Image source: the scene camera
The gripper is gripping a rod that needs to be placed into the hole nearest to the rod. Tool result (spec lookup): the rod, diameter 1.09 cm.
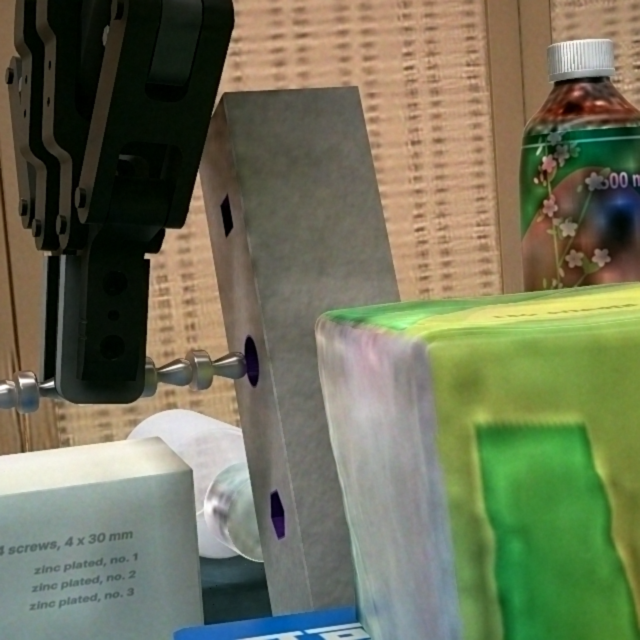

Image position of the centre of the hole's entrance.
[251, 361]
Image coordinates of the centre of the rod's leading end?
[243, 364]
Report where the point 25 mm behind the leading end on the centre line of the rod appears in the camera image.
[157, 375]
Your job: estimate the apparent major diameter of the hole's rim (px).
50
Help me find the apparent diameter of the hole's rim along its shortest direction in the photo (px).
13
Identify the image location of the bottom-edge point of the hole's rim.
[254, 386]
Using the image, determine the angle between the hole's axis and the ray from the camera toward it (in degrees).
75
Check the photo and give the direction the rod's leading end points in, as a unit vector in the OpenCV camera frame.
[0.90, -0.10, 0.41]
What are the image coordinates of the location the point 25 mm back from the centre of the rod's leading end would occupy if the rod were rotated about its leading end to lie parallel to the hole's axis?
[155, 374]
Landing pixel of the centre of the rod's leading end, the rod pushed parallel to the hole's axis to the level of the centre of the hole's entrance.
[252, 363]
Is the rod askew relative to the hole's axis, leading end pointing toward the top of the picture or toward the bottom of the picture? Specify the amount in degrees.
1 degree up
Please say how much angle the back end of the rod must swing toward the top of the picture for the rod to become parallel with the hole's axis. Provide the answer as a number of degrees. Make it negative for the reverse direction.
1
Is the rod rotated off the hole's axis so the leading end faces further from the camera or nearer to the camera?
further
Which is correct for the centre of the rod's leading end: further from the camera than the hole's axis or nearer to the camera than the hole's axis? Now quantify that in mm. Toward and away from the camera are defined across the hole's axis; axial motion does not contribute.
0.3 mm nearer
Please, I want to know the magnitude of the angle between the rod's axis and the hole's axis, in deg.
6
